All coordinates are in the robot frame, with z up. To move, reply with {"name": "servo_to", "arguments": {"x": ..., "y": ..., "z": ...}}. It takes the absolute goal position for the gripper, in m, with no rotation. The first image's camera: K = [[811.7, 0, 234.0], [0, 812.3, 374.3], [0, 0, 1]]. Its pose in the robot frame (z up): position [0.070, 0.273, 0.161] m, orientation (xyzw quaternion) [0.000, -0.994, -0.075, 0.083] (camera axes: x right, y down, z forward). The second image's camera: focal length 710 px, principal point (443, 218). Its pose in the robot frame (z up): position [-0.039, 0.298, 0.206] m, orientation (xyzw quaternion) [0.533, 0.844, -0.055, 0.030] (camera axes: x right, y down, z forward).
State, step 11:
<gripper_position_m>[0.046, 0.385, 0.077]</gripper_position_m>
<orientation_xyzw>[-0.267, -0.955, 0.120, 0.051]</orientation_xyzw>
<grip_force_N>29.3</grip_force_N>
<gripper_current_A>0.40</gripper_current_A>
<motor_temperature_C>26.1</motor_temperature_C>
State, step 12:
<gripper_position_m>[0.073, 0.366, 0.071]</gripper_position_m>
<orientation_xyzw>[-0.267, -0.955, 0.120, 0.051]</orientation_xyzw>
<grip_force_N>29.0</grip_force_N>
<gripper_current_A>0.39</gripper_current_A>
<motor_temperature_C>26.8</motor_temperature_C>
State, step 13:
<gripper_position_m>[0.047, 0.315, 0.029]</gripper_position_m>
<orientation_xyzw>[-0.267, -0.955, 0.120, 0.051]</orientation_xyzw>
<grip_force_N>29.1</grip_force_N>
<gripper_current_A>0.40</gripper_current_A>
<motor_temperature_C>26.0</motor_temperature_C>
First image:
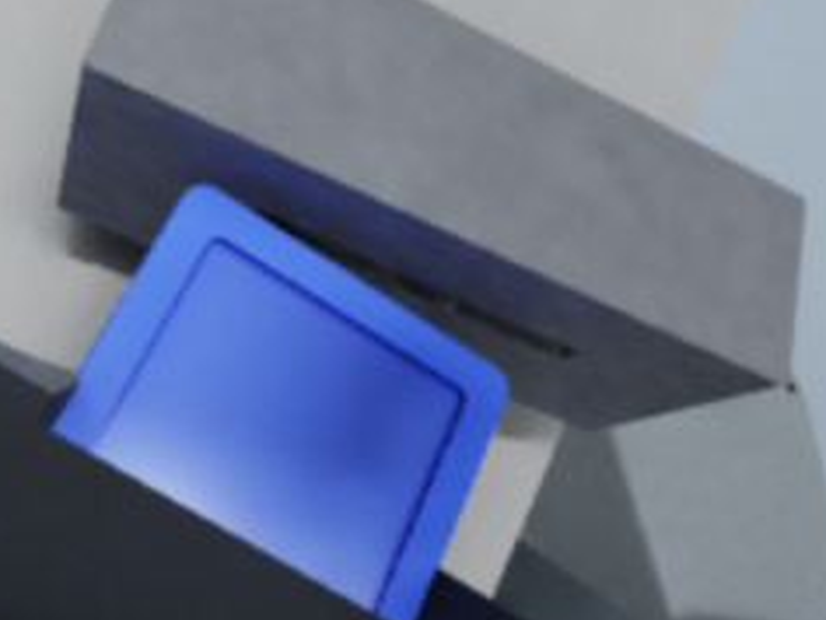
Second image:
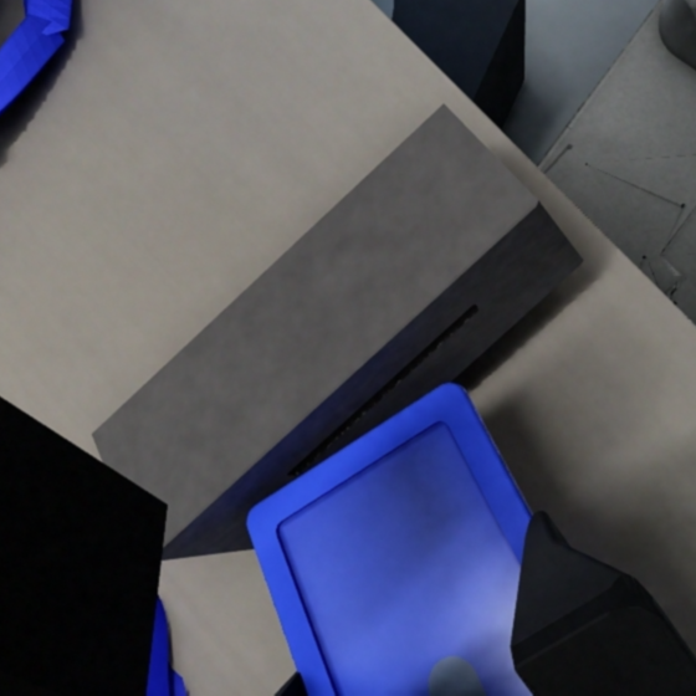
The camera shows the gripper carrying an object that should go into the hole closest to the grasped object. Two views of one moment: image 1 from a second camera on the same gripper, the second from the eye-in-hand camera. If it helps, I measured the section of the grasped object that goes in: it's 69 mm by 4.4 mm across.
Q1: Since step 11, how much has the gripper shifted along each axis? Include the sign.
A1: [0.001, -0.070, -0.048]

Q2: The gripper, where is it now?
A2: [0.047, 0.315, 0.029]
